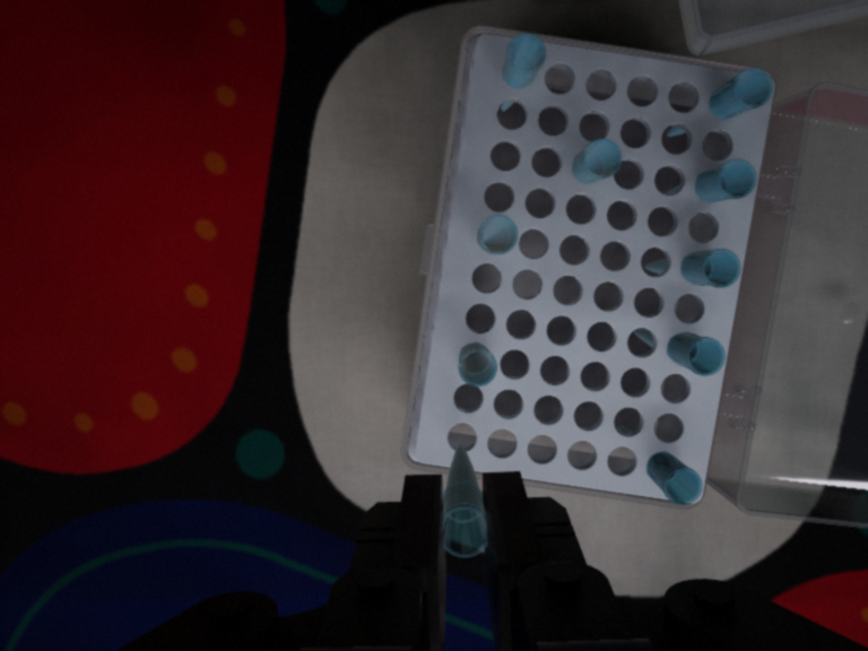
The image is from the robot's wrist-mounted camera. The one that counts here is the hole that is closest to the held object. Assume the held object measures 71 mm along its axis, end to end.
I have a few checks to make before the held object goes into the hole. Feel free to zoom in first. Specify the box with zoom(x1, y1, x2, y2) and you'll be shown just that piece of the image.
zoom(400, 390, 520, 510)
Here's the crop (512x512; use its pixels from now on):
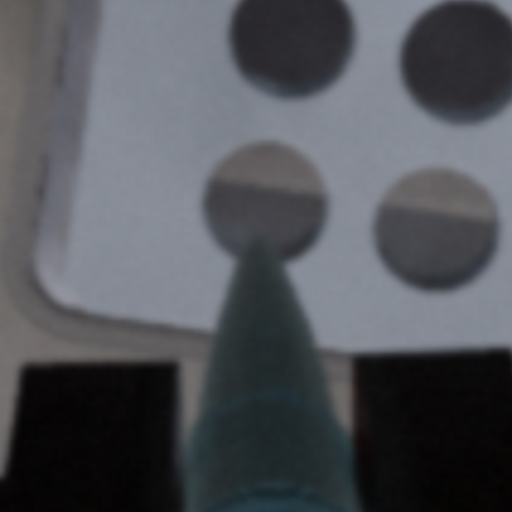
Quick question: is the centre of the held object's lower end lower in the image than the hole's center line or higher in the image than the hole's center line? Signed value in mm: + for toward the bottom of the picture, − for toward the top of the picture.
1.8
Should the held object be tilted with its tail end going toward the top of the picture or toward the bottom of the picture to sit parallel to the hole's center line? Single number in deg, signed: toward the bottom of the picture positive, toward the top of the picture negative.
1
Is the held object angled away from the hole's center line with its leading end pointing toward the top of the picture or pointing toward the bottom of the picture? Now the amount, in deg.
Down, 1°
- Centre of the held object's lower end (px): (258, 246)
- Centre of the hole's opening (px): (266, 202)
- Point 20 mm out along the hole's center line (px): (276, 277)
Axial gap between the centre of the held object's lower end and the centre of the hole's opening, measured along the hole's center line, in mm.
Unclear from nearly end-on: about 0 to 12 mm. A look from the side would help.
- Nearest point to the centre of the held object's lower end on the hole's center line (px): (268, 217)
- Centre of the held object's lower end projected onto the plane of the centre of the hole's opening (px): (256, 231)
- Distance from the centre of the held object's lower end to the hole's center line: 1.9 mm
